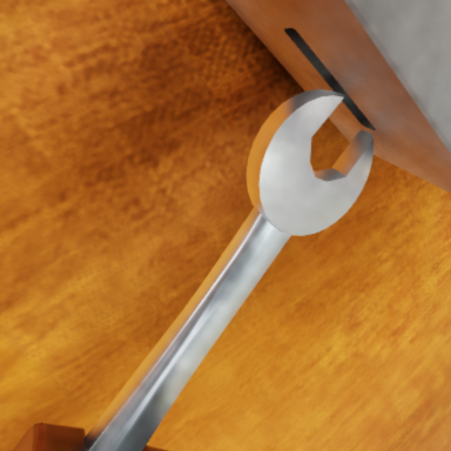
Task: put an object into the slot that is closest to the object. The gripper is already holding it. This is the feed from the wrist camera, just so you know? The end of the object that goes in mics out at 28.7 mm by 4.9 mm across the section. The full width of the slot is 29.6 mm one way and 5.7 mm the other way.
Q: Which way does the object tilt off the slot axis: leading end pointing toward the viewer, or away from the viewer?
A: away
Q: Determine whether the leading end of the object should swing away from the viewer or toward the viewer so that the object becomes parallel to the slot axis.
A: toward
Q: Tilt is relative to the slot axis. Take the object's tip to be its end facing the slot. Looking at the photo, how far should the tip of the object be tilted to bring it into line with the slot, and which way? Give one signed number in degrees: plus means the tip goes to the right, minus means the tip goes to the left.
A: 4.9°
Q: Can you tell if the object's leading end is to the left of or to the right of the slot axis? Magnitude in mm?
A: right, 7.1 mm
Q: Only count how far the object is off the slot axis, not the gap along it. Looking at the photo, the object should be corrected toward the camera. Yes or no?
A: Yes
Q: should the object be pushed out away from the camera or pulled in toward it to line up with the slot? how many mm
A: pulled in toward the camera, 2.6 mm
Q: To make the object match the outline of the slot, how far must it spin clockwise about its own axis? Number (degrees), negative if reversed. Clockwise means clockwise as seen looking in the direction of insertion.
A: -8.8
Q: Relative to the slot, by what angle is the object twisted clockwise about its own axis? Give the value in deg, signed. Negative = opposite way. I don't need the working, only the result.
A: 8.8
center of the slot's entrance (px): (332, 82)
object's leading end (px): (353, 110)
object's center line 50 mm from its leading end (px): (183, 347)
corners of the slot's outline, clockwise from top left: (282, 28), (294, 27), (377, 131), (362, 125)
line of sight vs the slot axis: 73.1°
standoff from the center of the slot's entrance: 0.7 mm
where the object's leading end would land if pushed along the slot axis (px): (355, 107)
